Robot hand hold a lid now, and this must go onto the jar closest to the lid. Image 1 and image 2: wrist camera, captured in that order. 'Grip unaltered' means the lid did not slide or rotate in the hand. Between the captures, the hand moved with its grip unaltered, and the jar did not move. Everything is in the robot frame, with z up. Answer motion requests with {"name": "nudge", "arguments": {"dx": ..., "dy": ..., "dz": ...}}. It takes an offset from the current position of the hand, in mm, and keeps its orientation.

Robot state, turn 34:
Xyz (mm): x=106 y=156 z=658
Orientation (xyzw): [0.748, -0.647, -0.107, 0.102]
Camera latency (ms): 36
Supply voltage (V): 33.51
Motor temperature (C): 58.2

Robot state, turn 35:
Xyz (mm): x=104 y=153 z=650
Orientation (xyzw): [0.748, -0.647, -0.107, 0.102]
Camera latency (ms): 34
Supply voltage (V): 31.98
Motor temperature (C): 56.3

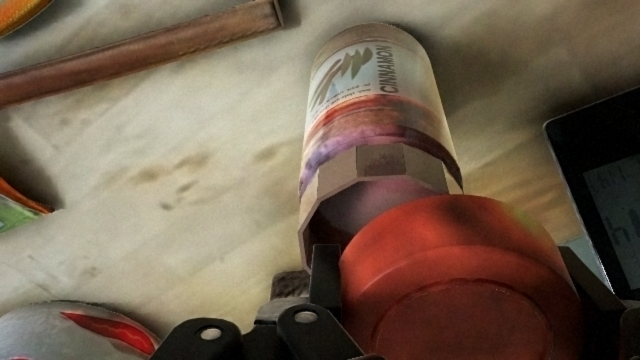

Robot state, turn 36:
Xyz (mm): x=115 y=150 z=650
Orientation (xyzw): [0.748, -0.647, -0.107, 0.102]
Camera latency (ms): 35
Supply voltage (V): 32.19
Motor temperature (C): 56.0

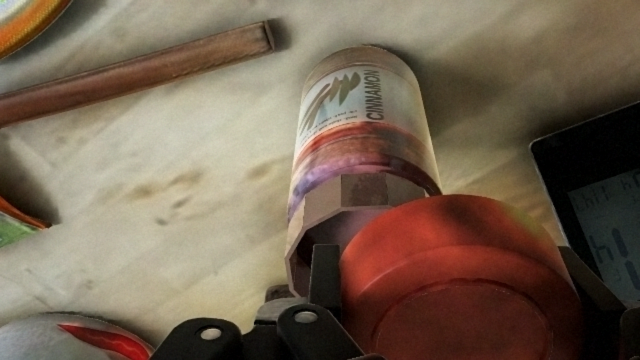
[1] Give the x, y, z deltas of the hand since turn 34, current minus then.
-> x=9 y=-6 z=-8
